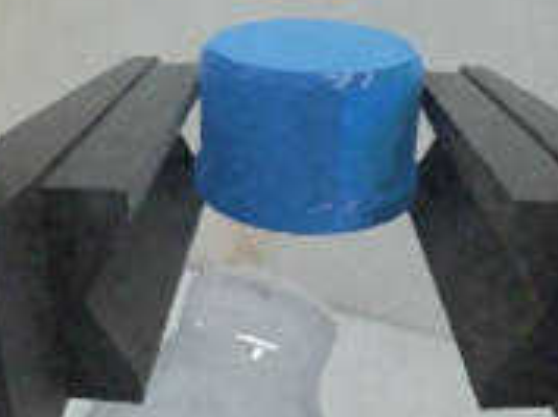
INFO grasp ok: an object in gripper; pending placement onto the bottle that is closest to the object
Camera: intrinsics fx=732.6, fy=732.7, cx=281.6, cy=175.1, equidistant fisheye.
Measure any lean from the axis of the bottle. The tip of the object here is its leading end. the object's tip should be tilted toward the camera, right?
yes
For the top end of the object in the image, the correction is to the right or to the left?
right
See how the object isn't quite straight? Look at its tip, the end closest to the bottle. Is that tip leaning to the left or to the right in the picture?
Right
